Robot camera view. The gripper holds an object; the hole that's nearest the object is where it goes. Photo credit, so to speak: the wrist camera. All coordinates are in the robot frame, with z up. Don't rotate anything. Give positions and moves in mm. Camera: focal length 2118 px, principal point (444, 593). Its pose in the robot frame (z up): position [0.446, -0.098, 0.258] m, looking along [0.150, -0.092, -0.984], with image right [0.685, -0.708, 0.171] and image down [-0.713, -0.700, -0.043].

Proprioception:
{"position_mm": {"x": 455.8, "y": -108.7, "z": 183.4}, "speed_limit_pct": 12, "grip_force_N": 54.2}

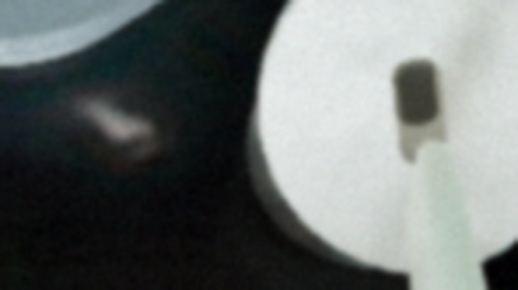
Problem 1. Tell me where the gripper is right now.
{"x": 455.8, "y": -108.7, "z": 183.4}
